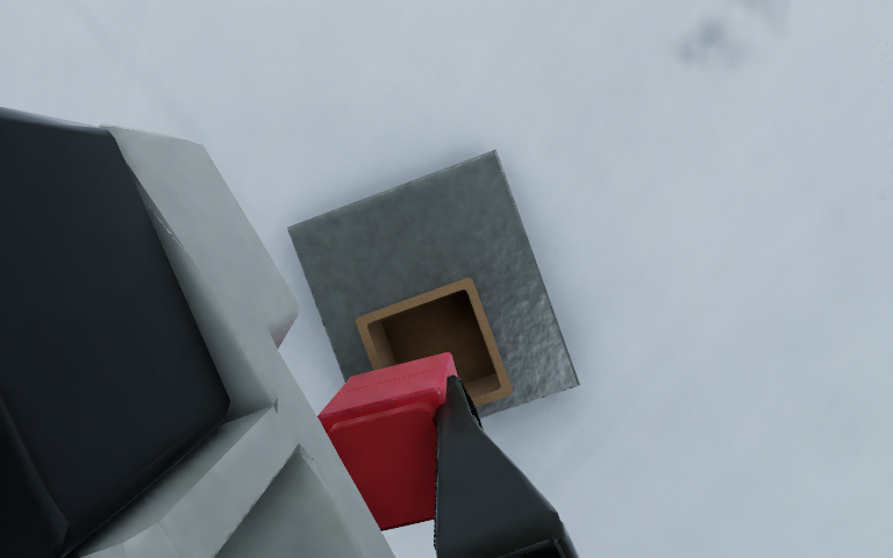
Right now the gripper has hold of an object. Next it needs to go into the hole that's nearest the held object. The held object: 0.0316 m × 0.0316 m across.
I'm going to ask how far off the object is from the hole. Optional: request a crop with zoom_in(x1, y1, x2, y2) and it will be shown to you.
zoom_in(210, 208, 560, 558)
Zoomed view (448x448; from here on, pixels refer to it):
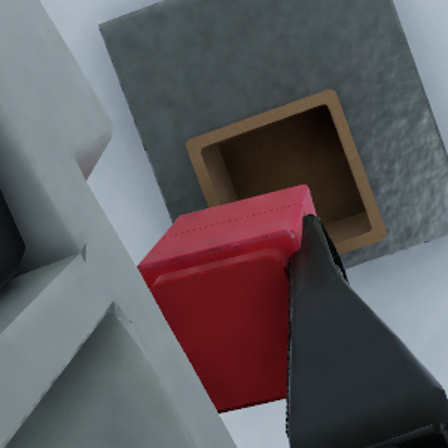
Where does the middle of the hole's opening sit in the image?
(286, 189)
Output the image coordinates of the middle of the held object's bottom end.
(259, 264)
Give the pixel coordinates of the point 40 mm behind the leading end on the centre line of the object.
(231, 336)
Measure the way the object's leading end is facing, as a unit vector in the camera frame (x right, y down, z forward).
[0.08, -0.11, 0.99]
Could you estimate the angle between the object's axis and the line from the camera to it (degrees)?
20°
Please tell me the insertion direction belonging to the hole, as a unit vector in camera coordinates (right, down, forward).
[0.05, -0.07, 1.00]
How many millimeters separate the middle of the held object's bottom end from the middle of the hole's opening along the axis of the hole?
Hard to tell from nearly end-on: probably 14 to 36 mm. A side view would help.
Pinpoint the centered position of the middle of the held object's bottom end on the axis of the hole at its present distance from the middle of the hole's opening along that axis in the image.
(278, 209)
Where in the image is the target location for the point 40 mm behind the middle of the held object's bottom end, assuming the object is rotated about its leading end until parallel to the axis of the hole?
(236, 328)
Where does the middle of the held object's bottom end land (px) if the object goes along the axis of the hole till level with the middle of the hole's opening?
(269, 238)
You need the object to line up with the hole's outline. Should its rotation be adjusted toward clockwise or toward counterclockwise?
It should be adjusted toward counterclockwise.
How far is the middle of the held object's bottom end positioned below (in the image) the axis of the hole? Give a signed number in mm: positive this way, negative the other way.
13
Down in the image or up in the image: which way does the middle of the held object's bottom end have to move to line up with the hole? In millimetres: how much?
Up, 13 mm
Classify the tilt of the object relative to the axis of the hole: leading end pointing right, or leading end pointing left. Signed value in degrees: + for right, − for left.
1
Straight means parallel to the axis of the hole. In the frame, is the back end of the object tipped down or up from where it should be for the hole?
down
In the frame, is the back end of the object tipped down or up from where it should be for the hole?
down
